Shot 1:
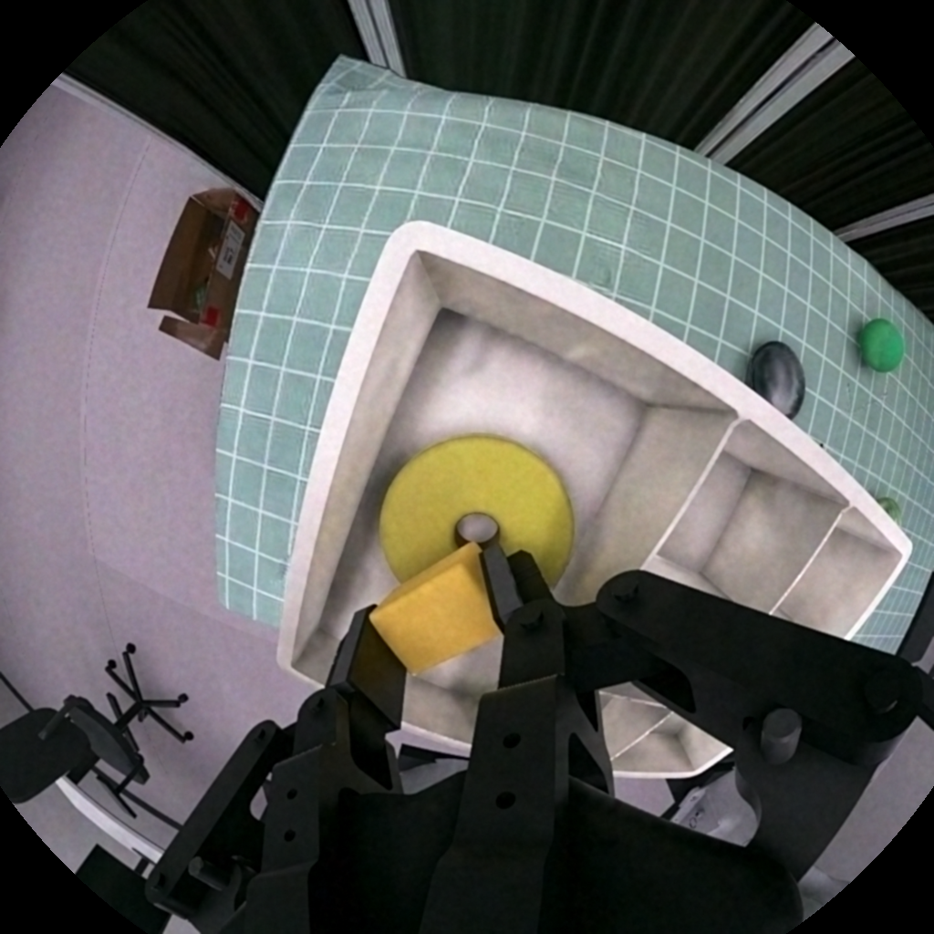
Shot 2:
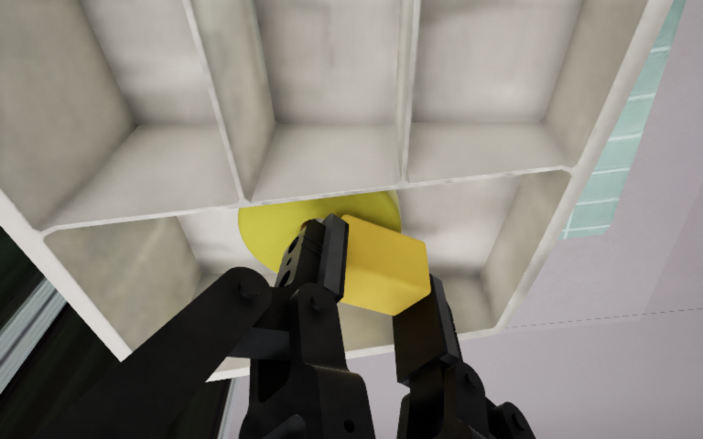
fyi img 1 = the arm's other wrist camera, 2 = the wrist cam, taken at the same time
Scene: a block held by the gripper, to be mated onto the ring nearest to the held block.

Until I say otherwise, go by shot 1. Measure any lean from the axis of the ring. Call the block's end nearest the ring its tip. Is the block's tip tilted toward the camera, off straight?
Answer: No.

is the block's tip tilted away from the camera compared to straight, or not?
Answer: yes

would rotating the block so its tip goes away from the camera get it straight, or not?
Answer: no

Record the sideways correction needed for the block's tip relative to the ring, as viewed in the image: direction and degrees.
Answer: Left, 9°

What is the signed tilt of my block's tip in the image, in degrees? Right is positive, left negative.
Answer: 9°

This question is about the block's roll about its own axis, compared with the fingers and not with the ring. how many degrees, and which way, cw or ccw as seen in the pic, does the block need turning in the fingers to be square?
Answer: 7° cw

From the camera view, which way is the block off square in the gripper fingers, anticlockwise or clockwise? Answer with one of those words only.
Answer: anticlockwise

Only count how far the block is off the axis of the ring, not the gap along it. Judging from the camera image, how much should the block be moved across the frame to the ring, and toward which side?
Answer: 6.3 mm toward the right

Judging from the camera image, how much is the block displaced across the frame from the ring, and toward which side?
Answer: 6.3 mm toward the left

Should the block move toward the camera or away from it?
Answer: toward

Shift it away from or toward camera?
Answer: Toward
